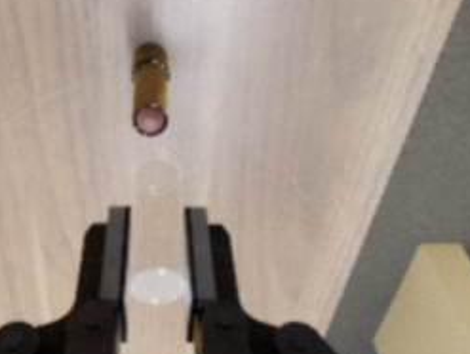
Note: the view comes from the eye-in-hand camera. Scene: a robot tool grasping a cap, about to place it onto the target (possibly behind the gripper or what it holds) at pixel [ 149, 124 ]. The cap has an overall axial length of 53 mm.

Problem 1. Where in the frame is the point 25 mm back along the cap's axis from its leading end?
[156, 220]

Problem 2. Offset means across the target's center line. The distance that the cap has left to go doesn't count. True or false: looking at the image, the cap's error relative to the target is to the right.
True

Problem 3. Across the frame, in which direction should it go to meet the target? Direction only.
left

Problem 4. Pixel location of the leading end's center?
[156, 169]

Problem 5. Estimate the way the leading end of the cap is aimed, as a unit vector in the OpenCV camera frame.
[-0.03, -0.74, 0.67]

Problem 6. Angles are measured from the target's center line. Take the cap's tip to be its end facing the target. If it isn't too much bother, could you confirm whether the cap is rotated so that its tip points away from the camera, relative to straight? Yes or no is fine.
No

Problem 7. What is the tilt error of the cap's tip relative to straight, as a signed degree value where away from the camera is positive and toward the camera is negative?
-6°

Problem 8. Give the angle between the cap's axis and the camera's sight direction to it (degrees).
41

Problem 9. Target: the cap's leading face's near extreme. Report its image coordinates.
[156, 150]

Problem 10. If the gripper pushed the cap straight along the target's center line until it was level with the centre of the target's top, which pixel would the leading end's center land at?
[155, 124]

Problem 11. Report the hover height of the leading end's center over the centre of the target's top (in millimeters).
31.3

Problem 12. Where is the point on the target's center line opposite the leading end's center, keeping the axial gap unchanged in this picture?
[149, 169]

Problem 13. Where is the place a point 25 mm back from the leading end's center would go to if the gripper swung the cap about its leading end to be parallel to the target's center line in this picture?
[156, 214]
